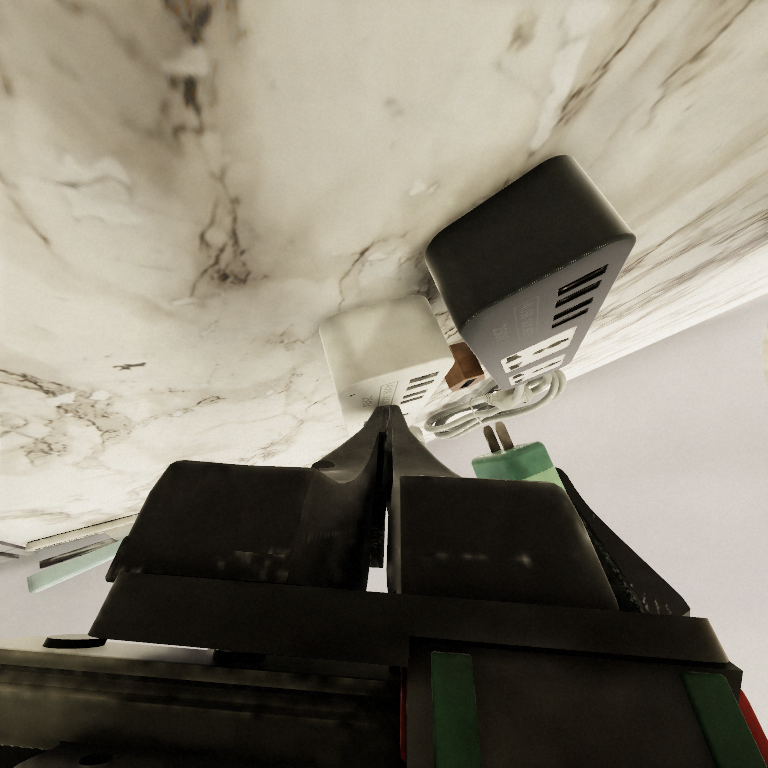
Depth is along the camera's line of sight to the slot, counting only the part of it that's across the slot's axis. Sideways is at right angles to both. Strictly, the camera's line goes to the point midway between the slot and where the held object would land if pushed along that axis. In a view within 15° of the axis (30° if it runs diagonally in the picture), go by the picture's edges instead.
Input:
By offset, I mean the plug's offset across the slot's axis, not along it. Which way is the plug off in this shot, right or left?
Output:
It's off to the right.

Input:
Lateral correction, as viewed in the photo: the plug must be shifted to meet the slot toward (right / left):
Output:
Left
